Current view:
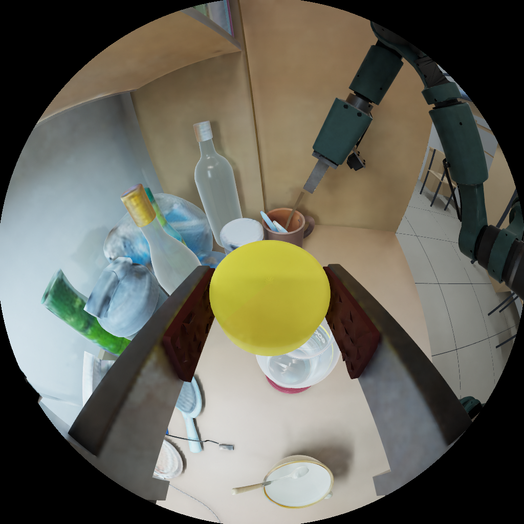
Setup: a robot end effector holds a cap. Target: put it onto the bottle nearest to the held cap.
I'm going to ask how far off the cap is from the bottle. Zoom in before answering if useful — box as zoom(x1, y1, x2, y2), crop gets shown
zoom(130, 230, 400, 500)
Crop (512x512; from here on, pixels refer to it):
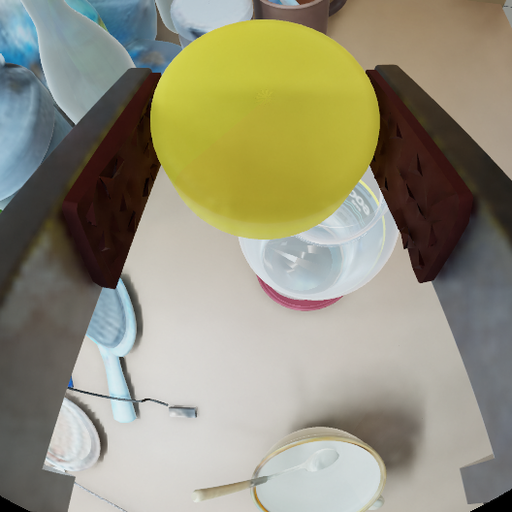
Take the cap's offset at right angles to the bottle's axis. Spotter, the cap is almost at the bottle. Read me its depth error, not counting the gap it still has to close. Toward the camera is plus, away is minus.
+6.6 mm
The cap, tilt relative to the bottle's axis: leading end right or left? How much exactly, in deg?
5° left
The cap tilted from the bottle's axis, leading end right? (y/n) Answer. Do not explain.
No
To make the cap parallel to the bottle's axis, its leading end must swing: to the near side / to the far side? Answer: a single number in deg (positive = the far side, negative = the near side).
-1
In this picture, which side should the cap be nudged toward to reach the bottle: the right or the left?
It should be nudged toward the right.
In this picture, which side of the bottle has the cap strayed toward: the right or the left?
It has strayed toward the left.
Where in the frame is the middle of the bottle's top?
[337, 169]
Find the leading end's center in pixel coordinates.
[263, 142]
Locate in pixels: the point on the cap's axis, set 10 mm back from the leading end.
[265, 119]
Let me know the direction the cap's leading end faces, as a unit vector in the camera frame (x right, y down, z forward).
[0.01, 0.62, 0.79]
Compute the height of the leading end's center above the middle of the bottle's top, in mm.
26.9
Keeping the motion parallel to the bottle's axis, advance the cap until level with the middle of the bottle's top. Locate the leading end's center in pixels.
[269, 185]
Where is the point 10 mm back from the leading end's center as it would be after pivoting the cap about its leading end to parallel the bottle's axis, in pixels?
[260, 118]
